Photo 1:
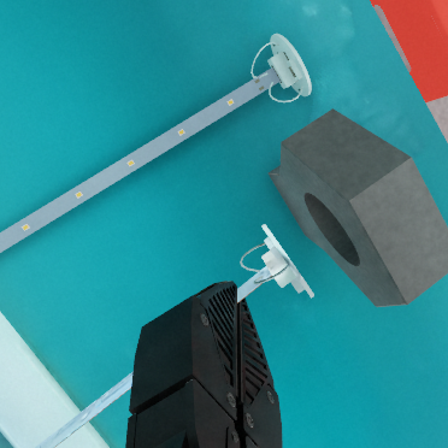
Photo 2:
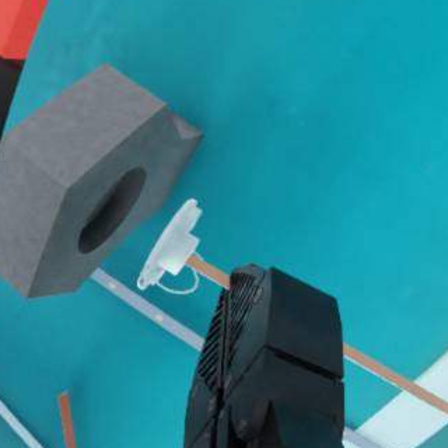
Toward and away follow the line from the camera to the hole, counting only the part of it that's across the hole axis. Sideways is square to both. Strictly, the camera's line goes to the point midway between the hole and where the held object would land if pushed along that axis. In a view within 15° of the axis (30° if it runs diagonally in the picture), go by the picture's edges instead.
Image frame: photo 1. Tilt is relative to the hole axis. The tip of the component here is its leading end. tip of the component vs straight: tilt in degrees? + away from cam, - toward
-6°

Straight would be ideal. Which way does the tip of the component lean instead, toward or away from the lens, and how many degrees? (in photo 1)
Toward the lens, 6°

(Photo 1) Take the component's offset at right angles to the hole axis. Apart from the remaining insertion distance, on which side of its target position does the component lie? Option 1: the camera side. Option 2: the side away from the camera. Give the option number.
2

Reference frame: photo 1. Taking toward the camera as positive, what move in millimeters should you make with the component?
3 mm
